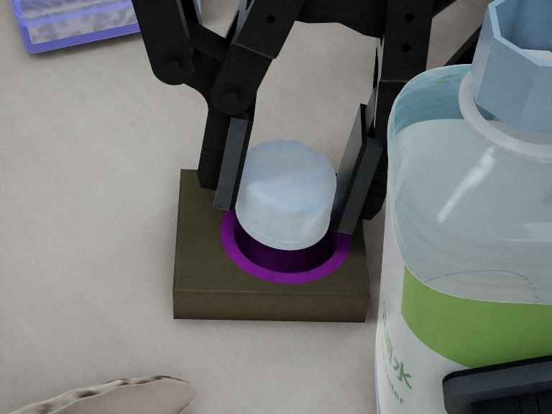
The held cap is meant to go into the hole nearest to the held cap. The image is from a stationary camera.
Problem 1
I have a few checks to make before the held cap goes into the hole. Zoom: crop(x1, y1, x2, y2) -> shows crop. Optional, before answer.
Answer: crop(190, 130, 390, 330)
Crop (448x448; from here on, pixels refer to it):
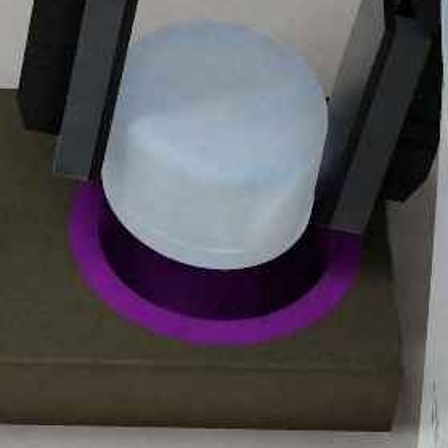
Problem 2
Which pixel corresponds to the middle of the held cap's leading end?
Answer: [206, 185]
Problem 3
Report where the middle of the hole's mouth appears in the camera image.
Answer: [216, 228]
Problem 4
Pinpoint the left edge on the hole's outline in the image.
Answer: [98, 215]
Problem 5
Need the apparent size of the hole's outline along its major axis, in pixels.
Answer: 236 px
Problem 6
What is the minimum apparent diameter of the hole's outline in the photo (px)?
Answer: 177 px
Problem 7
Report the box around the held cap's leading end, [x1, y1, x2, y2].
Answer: [100, 105, 311, 270]
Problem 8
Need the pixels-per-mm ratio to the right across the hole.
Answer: 6.7
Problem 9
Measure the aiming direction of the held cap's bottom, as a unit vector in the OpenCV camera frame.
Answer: [-0.20, 0.64, 0.74]
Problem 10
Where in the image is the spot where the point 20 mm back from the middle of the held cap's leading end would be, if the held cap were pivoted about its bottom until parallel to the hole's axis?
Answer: [215, 92]
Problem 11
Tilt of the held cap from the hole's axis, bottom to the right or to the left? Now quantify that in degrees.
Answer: Left, 8°
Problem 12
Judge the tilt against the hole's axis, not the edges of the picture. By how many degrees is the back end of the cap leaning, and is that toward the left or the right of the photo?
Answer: 8°, toward the right.
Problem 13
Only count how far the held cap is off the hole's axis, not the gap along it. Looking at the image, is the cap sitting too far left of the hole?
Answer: Yes
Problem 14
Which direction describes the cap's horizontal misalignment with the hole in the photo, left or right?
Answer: Left
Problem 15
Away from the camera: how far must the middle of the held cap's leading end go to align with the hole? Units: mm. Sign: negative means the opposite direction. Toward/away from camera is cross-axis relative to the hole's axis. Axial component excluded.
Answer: -3.6
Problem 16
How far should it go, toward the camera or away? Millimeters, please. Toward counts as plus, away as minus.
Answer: +3.6 mm
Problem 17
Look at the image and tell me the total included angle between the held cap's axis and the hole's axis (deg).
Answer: 8°
